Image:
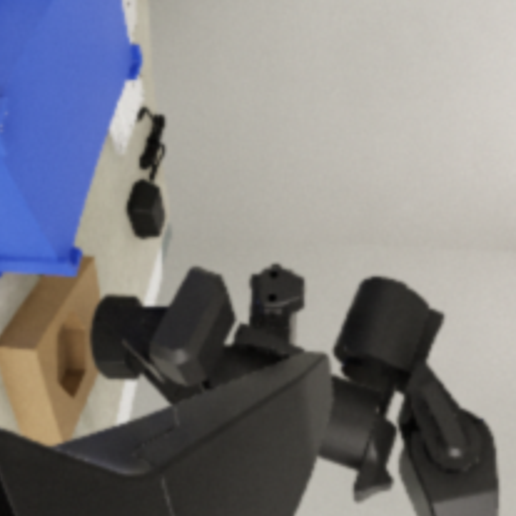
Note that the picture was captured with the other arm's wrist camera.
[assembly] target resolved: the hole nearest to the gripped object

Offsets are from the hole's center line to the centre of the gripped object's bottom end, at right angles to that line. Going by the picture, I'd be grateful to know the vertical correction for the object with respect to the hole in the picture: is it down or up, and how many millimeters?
Down, 14.0 mm
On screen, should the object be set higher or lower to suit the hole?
lower
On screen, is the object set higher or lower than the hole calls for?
higher
